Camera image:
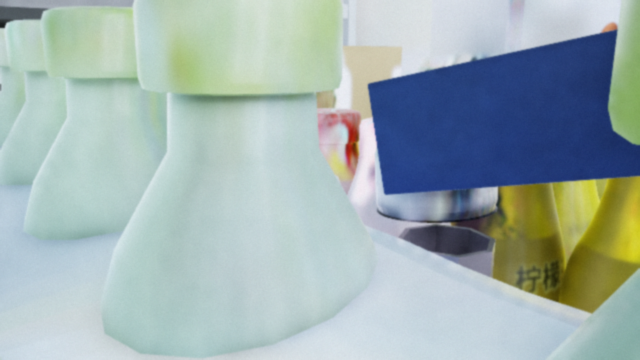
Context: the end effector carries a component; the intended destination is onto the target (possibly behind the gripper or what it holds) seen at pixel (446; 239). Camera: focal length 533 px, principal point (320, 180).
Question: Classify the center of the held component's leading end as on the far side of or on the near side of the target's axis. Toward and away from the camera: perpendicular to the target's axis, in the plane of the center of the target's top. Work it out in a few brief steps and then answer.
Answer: Leading end at (435, 207), target at (446, 239)
Gap along the axis ≈ 8.2 mm
Pushed straight on, it lands at (434, 236)
Its miss has a component of 1.9 px to the far side
Scale that way ≈ 1.19 px/mm
Offset = 1.9 / 1.19 = 1.6 mm
So: Far side

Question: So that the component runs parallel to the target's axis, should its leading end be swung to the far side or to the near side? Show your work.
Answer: If it were straight, the component would be seen about 74° from end-on
It's seen about 77° from end-on
Its back end leans 77 - 74 = 3° to the far side, so its leading end points to the near side
So: Far side
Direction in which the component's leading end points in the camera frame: [0.06, 0.98, 0.17]
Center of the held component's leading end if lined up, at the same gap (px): (447, 210)
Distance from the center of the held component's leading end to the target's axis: 3.6 mm
